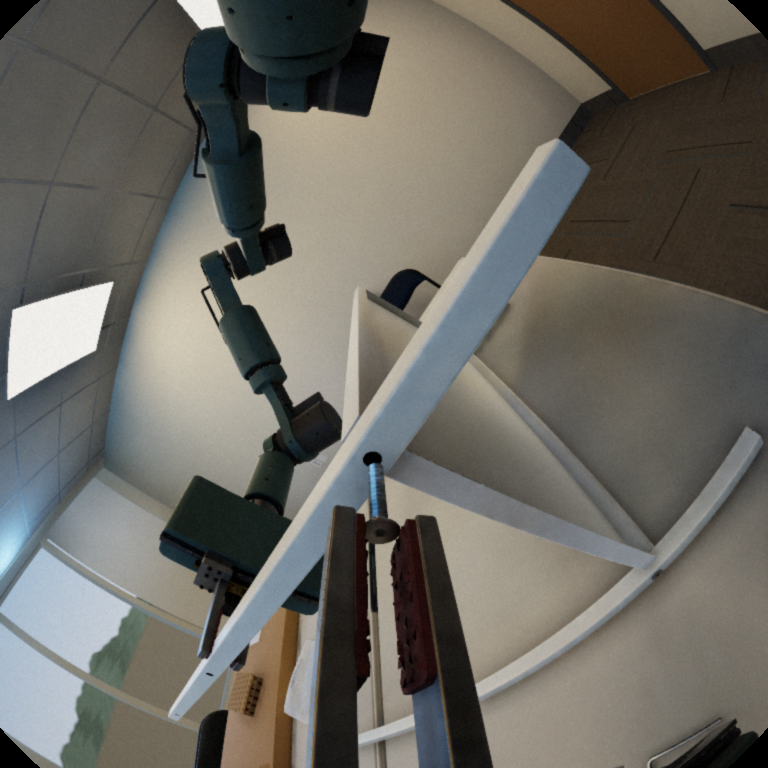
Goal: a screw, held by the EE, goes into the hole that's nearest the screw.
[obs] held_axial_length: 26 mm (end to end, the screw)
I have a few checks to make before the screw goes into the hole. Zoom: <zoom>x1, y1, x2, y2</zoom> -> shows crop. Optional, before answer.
<zoom>300, 410, 440, 550</zoom>
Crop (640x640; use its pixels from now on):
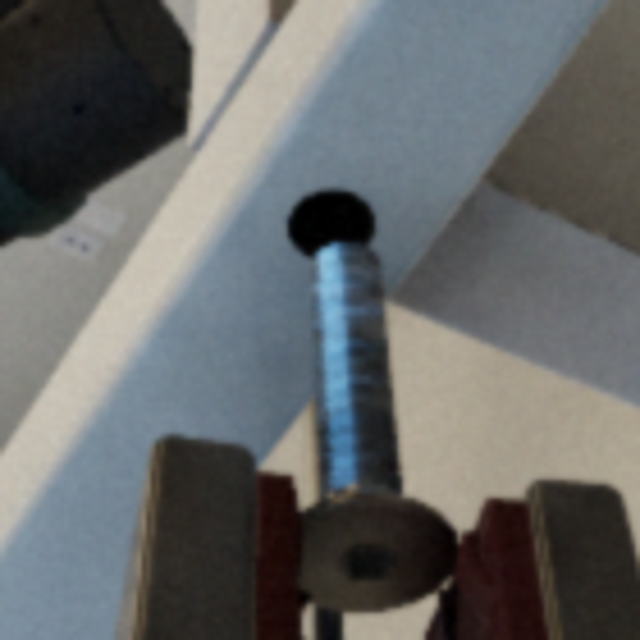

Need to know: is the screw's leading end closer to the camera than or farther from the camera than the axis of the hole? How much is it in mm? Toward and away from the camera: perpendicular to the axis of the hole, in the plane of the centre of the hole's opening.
3 mm closer

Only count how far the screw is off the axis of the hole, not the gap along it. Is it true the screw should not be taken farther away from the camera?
No

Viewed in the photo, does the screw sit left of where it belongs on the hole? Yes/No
No

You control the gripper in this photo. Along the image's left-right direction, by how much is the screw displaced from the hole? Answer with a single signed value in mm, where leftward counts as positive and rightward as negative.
-1 mm

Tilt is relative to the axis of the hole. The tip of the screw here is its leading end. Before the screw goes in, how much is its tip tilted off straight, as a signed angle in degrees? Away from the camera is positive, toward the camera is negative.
-6°

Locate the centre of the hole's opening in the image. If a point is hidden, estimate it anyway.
(331, 225)

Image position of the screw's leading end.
(345, 263)

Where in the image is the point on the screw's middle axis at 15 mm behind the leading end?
(356, 424)

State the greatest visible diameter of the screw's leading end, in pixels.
72

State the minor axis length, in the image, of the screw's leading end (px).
53

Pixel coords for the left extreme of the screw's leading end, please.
(309, 266)

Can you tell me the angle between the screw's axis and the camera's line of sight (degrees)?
41

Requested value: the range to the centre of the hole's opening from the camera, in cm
11.8 cm

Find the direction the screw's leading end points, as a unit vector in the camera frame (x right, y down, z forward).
[-0.06, -0.46, 0.89]

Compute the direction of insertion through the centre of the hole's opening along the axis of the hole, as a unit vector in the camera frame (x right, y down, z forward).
[-0.07, -0.36, 0.93]

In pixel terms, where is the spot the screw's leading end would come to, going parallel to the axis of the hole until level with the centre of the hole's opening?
(339, 195)
